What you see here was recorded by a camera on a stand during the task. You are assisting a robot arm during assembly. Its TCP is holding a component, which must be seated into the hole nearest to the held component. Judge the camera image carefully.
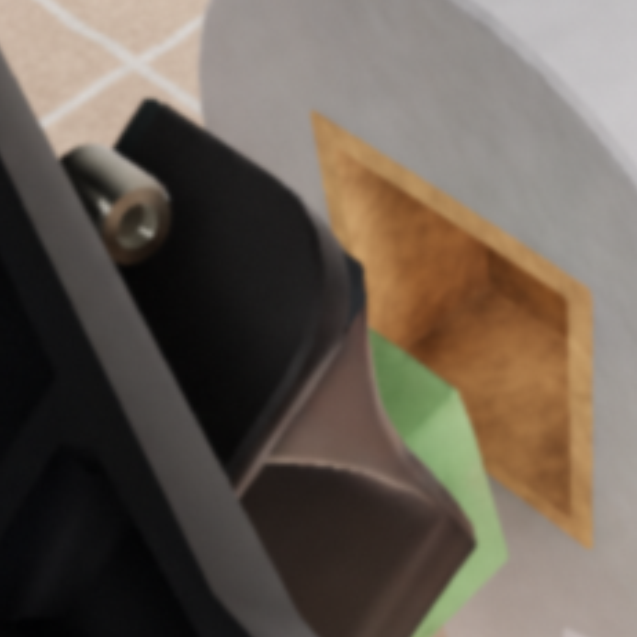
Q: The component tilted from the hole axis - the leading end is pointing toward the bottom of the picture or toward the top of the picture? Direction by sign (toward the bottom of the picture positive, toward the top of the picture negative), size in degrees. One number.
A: -6.9
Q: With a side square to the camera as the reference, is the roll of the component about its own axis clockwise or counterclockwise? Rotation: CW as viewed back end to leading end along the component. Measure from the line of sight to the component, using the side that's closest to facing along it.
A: Counterclockwise
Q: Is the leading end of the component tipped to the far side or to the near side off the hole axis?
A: Near side
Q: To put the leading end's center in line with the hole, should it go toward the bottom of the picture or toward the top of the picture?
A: Up
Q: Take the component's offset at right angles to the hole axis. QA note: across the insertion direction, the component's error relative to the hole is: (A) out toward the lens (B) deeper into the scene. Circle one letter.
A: B
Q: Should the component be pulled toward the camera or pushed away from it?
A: pulled
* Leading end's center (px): (386, 402)
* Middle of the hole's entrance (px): (456, 339)
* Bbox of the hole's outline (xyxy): [331, 142, 573, 521]
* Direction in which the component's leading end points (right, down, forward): [0.68, -0.69, 0.25]
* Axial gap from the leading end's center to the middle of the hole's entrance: 10.9 mm
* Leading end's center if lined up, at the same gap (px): (386, 390)
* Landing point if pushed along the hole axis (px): (455, 350)
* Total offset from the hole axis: 2.2 mm
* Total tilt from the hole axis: 9.7°
